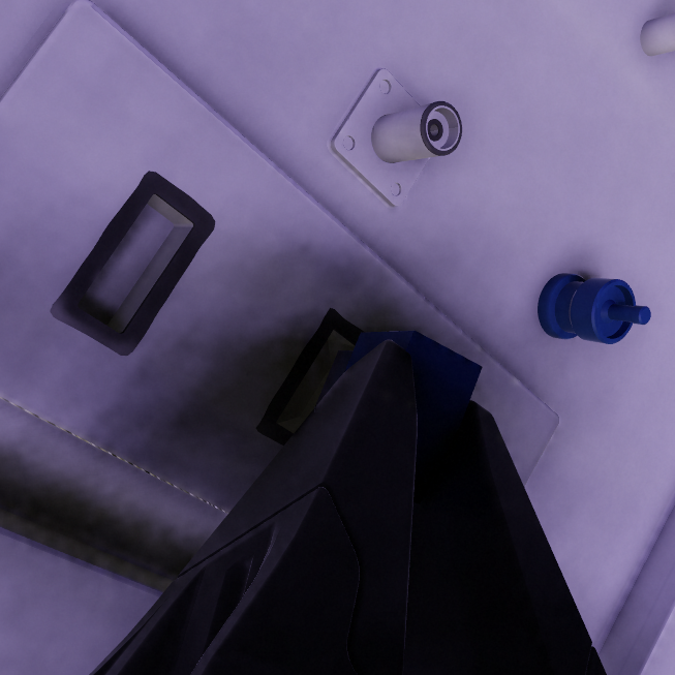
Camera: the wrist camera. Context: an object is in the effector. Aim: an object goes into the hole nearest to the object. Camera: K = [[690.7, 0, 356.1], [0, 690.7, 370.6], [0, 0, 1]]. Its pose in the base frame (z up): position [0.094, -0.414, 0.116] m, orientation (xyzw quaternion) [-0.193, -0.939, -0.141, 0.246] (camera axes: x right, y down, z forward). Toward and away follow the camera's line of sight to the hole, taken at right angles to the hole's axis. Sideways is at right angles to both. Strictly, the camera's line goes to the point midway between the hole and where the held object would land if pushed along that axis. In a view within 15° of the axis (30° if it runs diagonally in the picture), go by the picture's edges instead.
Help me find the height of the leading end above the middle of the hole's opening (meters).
0.0025 m
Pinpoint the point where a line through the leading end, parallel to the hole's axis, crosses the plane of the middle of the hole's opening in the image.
(332, 401)
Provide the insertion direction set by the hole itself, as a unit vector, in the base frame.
[0.00, 0.00, -1.00]
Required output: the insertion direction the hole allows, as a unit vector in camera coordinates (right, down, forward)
[-0.52, -0.17, 0.84]
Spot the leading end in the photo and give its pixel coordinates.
(339, 404)
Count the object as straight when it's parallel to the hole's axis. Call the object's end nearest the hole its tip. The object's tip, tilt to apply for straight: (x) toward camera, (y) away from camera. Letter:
x
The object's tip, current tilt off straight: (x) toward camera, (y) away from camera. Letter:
y
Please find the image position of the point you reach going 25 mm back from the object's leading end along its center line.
(415, 418)
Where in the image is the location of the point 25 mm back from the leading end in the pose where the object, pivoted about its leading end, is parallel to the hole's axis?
(429, 442)
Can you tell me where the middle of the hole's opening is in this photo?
(326, 388)
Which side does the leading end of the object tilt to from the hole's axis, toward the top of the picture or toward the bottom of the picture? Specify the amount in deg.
Down, 5°
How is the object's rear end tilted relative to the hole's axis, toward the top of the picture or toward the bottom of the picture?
Up
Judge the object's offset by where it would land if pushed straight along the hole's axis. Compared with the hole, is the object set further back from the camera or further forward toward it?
Further back
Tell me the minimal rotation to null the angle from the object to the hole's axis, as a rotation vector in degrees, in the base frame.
[-10, -2, 0]
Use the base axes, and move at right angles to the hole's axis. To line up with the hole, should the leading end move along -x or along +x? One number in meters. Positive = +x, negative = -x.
0.0002
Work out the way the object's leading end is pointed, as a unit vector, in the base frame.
[-0.03, 0.17, -0.99]
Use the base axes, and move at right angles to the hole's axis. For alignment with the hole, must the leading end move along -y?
Yes
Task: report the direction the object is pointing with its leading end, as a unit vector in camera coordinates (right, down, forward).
[-0.43, -0.03, 0.90]
